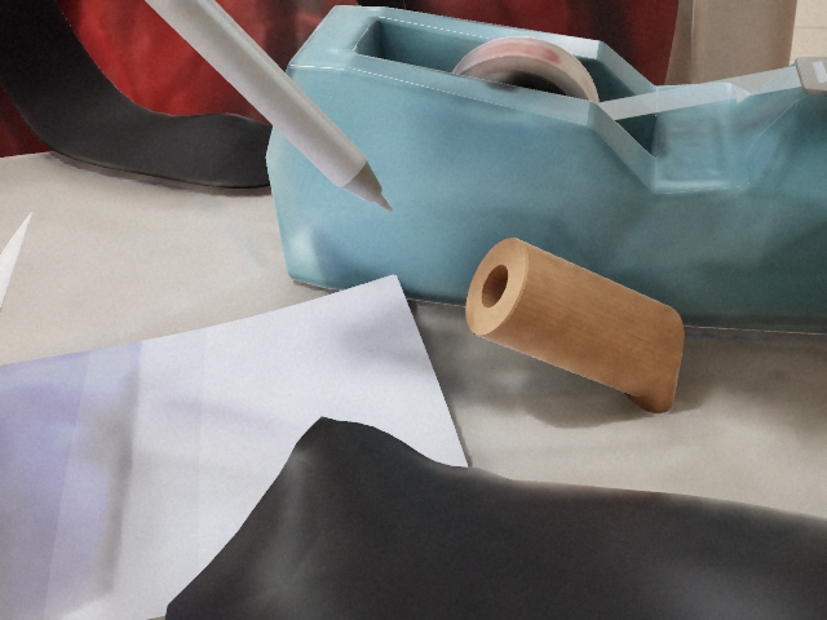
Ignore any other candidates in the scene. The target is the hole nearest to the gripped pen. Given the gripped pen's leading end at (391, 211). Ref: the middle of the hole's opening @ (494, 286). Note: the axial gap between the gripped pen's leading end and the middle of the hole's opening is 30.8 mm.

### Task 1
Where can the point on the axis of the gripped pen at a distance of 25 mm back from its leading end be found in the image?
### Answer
(301, 121)
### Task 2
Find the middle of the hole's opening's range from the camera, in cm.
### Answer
20.1 cm
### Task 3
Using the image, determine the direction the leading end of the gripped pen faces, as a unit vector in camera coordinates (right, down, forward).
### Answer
[0.68, 0.64, 0.36]
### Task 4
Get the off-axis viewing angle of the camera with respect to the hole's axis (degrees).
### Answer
62
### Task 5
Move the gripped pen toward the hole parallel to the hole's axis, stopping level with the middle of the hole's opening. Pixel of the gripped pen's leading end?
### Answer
(515, 264)
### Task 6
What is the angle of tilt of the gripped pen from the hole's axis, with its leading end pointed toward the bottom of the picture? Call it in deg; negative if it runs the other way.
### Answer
21
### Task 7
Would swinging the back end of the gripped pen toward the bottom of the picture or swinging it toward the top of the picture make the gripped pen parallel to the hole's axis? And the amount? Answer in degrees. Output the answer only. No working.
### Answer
21° down
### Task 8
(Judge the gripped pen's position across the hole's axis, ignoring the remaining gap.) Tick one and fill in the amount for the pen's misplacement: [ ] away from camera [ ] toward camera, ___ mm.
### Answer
Toward camera, 5.0 mm
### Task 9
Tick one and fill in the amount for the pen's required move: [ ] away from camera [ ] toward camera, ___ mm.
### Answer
Away from camera, 5.0 mm
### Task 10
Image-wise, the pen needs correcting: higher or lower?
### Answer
Lower
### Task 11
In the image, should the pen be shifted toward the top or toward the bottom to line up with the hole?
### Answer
Toward the bottom
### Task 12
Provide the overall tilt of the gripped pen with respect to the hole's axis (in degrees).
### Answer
21
